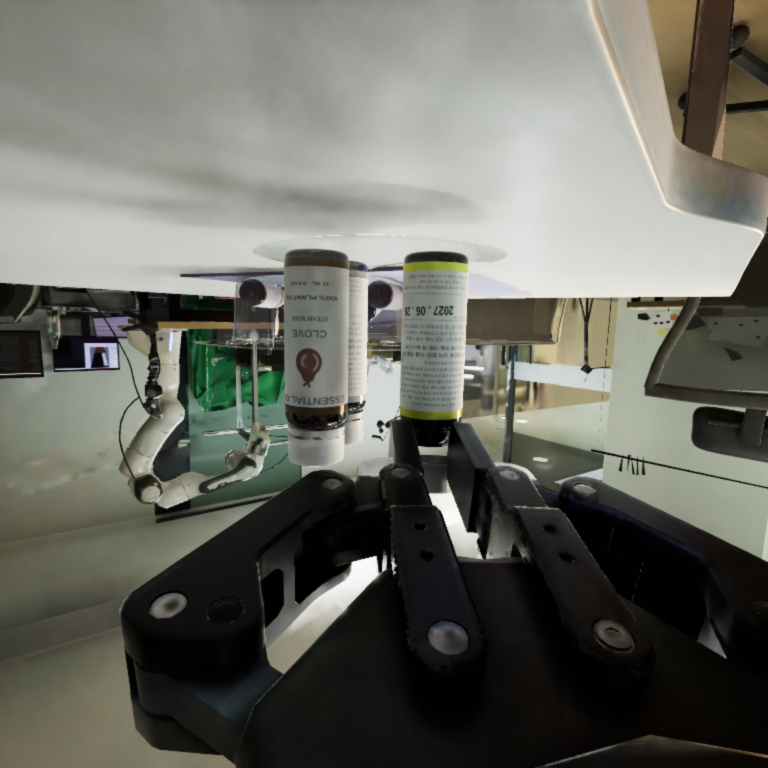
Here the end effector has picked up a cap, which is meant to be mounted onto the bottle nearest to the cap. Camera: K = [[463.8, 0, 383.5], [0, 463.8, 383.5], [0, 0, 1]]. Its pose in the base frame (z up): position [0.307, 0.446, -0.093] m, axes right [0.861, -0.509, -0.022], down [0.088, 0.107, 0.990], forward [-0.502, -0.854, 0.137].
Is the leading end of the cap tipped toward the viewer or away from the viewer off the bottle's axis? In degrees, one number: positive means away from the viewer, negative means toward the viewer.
17
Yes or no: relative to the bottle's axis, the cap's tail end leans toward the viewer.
Yes
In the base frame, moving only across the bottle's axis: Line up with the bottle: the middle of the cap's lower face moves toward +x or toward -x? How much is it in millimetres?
+x, 1 mm
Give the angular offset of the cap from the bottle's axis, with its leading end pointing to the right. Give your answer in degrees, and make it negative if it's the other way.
-1
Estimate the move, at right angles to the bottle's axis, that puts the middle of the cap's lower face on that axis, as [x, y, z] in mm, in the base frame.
[1.4, -1.1, 0.0]
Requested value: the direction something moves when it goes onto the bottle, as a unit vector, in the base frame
[0.00, 0.00, -1.00]
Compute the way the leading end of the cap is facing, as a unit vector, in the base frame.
[-0.14, -0.26, -0.96]
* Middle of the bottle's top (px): x=429, y=441
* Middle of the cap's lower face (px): x=424, y=455
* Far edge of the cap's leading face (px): x=424, y=455
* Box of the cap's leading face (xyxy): [396, 454, 452, 456]
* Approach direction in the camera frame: [0.02, -0.99, -0.14]
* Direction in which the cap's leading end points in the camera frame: [0.04, -0.99, 0.16]
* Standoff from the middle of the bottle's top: 5 mm
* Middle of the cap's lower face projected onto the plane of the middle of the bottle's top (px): x=424, y=441
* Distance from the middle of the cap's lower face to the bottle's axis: 2 mm
